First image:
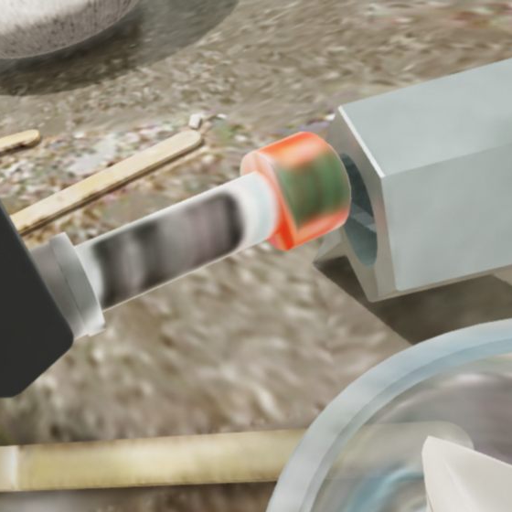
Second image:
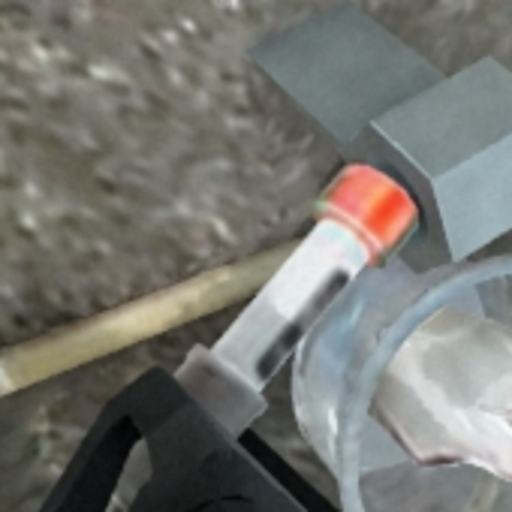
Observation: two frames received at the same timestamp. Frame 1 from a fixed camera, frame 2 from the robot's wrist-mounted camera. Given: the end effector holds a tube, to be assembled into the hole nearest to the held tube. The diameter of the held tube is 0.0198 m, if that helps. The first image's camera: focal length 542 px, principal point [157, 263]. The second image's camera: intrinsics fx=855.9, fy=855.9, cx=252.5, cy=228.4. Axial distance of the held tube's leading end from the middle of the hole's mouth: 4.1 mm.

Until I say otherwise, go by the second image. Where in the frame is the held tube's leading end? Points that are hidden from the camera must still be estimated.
[384, 192]
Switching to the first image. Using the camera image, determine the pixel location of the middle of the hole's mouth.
[354, 210]
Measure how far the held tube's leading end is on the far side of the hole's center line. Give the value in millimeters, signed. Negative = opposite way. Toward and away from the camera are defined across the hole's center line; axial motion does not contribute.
1
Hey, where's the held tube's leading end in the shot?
[322, 178]
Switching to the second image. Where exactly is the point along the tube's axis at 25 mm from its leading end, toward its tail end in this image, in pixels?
[310, 280]
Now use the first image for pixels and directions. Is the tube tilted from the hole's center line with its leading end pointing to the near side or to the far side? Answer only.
Far side
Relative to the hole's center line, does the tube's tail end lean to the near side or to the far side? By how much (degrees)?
17° to the near side
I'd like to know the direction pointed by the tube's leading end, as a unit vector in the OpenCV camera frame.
[0.90, -0.39, 0.19]
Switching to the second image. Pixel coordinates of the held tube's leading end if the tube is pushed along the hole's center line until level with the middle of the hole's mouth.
[399, 183]
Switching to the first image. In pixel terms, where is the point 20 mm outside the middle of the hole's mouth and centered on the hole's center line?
[252, 236]
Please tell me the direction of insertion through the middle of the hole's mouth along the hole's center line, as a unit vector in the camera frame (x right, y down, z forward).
[0.96, -0.25, -0.10]
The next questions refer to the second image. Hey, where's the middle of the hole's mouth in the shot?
[394, 202]
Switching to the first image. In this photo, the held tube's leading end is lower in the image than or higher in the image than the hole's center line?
Higher
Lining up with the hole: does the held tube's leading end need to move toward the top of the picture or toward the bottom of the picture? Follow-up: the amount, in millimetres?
8 mm down
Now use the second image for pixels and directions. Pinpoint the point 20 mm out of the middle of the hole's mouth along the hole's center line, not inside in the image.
[321, 245]
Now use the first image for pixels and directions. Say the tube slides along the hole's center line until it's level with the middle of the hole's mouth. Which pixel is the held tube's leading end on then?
[343, 172]
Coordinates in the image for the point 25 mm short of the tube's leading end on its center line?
[209, 227]
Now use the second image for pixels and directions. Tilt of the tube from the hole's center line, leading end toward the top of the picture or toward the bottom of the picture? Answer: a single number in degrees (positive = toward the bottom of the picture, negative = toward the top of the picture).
-19
